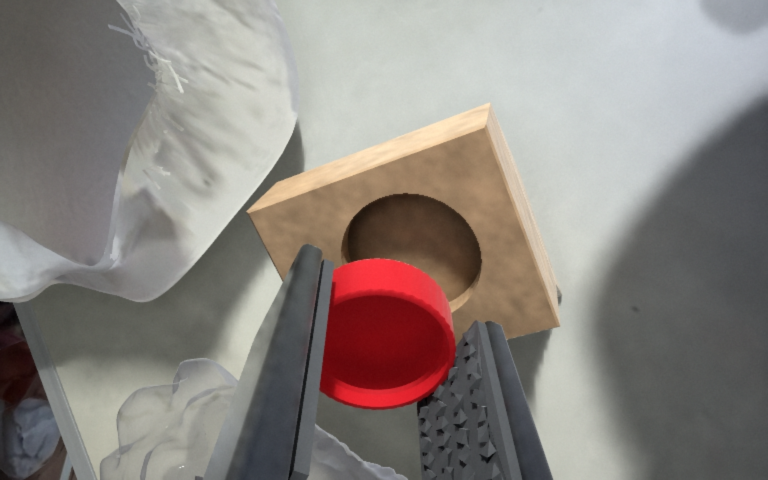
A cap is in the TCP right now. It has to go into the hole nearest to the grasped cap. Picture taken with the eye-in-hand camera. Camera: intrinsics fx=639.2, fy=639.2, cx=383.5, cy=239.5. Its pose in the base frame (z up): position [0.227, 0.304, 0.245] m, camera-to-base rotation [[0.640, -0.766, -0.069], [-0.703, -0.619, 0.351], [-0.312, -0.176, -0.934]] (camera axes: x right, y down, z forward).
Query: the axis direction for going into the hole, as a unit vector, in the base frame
[0.37, 0.43, -0.82]
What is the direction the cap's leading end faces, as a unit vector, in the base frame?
[0.33, 0.62, -0.71]
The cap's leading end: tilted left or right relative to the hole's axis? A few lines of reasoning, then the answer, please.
Leading end at (377, 317)
10 mm back along its center line: (377, 349)
If it were straight, that would be at (367, 343)
The difference has a component of 11.2 px right
At about 5.18 px/mm, that's 11.2 / 5.18 = 2.2 mm
Its tail end leans asin(2.2 / 10) = 13° that way, so its leading end points left
So: Left
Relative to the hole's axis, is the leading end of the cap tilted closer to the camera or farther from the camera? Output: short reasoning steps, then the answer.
Leading end at (377, 317)
10 mm back along its center line: (377, 349)
If it were straight, that would be at (367, 343)
The difference has a component of 2.2 px farther from the camera
At about 4.25 px/mm, that's 2.2 / 4.25 = 0.5 mm
Its tail end leans asin(0.5 / 10) = 3° that way, so its leading end points closer to the camera
So: Closer
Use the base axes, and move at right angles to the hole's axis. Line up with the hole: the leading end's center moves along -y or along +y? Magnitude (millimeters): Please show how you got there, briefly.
Move right ≈ 2.3 mm, along [0.33, -0.89, -0.31]
Move farther from the camera ≈ 1.4 mm, along [-0.87, -0.16, -0.47]
y: 2.3 × -0.89 + 1.4 × -0.16 = -2.3 mm
So: 2.3 mm -y
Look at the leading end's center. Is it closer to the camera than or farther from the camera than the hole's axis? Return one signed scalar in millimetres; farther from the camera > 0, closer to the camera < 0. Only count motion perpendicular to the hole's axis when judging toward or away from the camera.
-1.4
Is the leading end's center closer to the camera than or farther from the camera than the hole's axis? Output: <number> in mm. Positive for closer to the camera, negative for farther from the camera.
1.4
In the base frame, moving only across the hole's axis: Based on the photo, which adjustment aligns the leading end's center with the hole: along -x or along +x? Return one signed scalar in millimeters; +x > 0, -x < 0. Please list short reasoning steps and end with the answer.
Move right ≈ 2.3 mm, along [0.33, -0.89, -0.31]
Move farther from the camera ≈ 1.4 mm, along [-0.87, -0.16, -0.47]
x: 2.3 × 0.33 + 1.4 × -0.87 = -0.5 mm
So: -0.5
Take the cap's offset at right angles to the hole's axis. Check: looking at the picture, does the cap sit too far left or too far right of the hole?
Too far left
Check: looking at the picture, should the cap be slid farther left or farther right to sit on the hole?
Farther right
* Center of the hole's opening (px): (409, 260)
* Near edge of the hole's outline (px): (433, 198)
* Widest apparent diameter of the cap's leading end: 146 px
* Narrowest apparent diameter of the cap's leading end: 116 px
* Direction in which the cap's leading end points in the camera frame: [0.00, -0.51, 0.86]
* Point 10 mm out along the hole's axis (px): (403, 278)
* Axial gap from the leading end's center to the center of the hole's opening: 31.7 mm
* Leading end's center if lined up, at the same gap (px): (386, 326)
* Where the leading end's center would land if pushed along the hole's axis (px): (402, 252)
